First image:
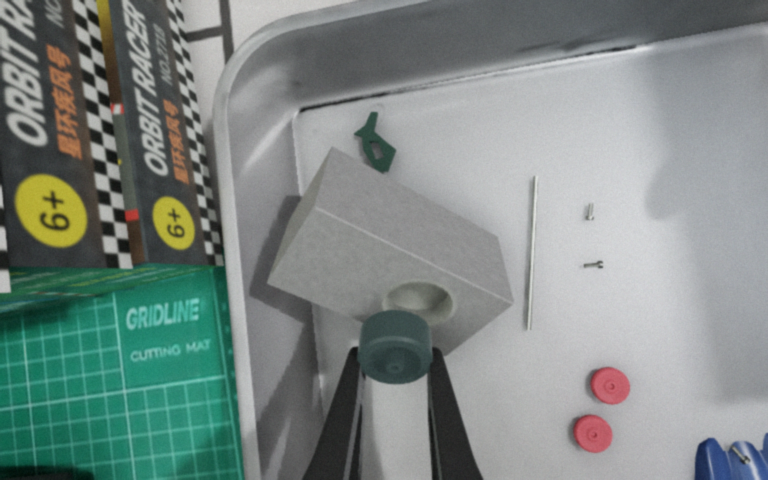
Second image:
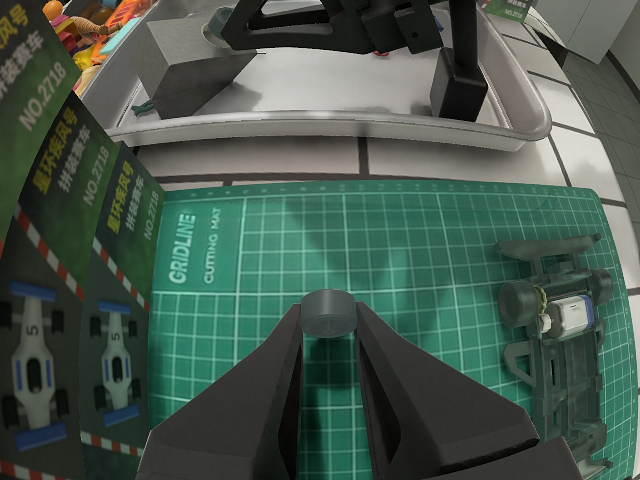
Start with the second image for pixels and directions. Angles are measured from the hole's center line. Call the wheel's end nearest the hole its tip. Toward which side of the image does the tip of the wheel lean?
Right
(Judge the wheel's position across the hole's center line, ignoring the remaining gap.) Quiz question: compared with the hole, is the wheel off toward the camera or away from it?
Toward it
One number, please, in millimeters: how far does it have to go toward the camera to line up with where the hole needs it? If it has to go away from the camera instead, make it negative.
-7 mm
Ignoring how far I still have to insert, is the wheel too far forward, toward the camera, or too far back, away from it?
It's too far forward.
